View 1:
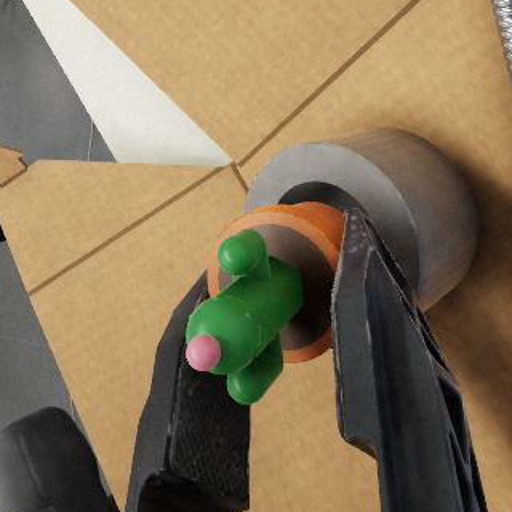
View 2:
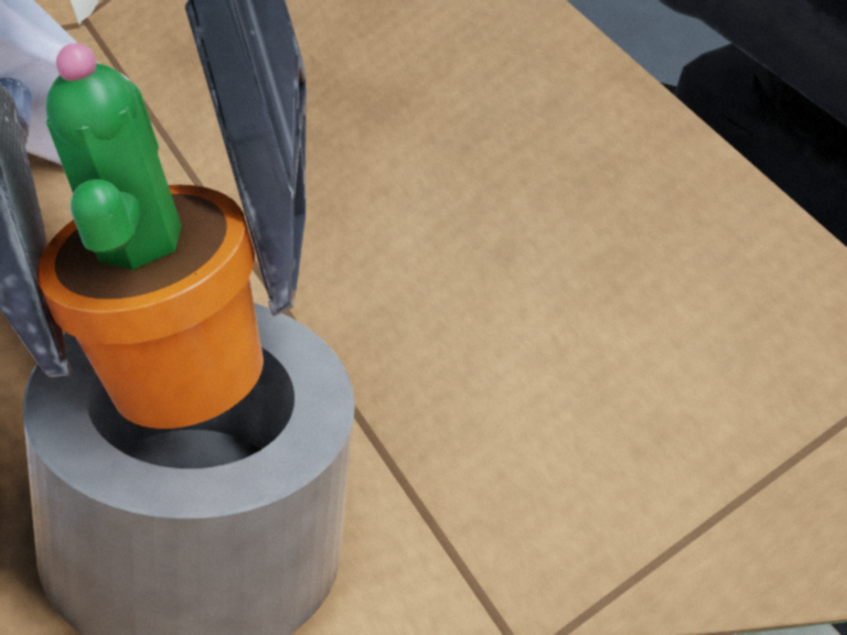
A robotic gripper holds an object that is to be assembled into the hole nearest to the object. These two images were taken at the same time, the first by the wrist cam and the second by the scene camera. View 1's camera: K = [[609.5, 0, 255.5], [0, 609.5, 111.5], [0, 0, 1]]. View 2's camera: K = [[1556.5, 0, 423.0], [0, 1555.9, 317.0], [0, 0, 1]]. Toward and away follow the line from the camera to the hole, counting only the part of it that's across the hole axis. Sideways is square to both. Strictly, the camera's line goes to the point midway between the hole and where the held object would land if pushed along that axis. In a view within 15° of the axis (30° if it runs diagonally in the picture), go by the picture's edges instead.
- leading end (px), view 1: [315, 251]
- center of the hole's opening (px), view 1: [322, 247]
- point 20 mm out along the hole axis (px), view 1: [278, 267]
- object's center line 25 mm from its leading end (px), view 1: [281, 281]
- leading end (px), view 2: [188, 377]
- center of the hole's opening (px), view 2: [191, 395]
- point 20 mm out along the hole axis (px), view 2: [191, 308]
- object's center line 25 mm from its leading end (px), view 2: [147, 263]
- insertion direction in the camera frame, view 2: [-0.10, 0.77, 0.63]
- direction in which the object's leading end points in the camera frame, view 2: [0.18, 0.77, 0.61]
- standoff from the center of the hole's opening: 4.2 mm
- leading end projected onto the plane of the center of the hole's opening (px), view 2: [188, 394]
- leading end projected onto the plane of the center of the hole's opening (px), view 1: [323, 247]
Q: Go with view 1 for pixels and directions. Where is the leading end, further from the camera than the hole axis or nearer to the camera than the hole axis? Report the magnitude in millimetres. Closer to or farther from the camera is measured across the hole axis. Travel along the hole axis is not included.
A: nearer, 0.5 mm
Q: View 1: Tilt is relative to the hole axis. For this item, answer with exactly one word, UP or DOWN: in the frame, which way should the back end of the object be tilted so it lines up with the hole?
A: UP
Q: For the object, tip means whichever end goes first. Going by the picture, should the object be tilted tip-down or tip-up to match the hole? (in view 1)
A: tip-down
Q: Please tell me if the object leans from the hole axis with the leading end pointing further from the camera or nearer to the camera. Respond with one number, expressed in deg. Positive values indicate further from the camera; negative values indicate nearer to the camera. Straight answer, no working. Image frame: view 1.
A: 14
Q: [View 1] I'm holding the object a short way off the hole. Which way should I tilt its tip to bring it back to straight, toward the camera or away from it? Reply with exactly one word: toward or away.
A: toward
